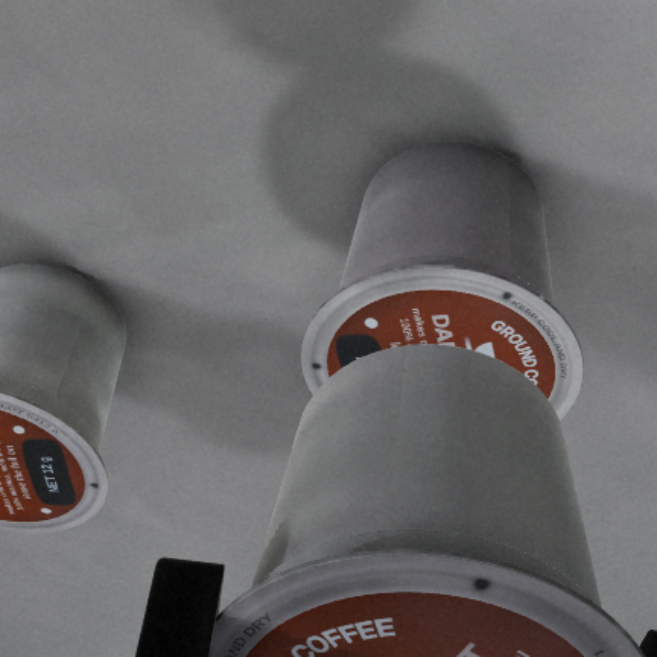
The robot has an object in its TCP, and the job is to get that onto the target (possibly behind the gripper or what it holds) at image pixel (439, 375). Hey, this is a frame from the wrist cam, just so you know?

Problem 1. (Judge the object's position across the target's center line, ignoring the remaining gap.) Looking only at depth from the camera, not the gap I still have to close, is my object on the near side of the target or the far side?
It's on the near side.
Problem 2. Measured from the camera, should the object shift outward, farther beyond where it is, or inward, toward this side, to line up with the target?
Outward
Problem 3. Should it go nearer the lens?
No
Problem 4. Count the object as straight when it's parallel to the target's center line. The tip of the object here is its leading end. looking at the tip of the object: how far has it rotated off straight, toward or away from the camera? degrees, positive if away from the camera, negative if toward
+11°
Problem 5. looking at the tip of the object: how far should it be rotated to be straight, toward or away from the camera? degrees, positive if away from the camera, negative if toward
-11°
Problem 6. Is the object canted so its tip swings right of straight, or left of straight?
Left
